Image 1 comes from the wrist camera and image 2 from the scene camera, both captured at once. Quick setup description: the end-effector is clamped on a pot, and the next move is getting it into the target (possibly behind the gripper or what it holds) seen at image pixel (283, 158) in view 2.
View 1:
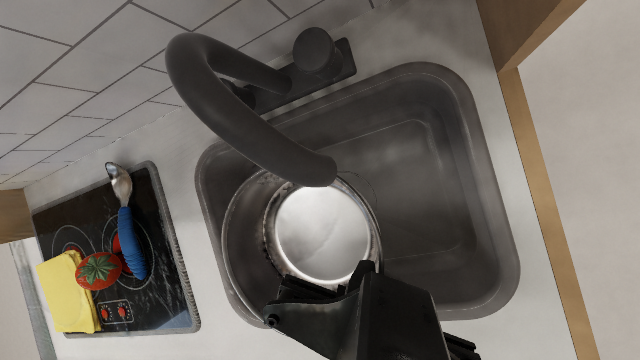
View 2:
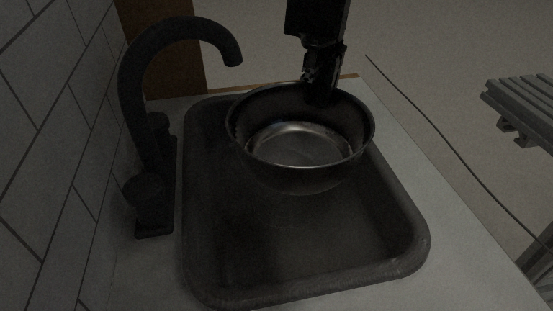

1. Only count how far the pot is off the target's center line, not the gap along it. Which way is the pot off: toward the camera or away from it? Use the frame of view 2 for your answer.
Toward the camera, 2 mm.
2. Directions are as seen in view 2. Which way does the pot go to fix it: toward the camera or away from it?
Away from the camera, 2 mm.
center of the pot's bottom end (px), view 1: [319, 233]
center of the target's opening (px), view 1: [321, 218]
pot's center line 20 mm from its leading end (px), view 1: [309, 241]
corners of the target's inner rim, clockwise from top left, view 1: [193, 160], [445, 60], [515, 305], [239, 322]
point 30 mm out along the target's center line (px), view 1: [305, 228]
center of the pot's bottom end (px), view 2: [297, 159]
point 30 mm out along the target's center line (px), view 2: [284, 132]
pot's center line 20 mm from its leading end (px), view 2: [298, 142]
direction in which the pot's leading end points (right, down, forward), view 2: [0.02, 0.75, 0.67]
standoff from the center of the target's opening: 0 mm
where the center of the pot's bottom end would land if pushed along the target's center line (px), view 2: [297, 160]
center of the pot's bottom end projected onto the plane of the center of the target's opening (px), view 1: [319, 233]
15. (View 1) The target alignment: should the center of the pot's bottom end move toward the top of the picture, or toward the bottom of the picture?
up
